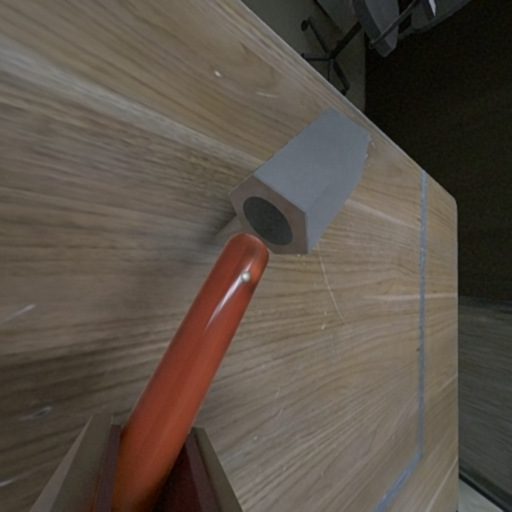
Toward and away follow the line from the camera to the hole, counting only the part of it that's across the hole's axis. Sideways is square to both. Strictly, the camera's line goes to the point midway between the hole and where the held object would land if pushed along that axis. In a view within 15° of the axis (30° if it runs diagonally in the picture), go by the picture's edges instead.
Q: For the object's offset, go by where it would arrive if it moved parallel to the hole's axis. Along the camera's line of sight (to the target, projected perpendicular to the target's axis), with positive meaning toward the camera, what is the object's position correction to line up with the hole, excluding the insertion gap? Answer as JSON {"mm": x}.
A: {"mm": 2.4}

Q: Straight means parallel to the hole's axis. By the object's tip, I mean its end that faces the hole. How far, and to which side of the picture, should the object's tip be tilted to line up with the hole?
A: 14° to the right
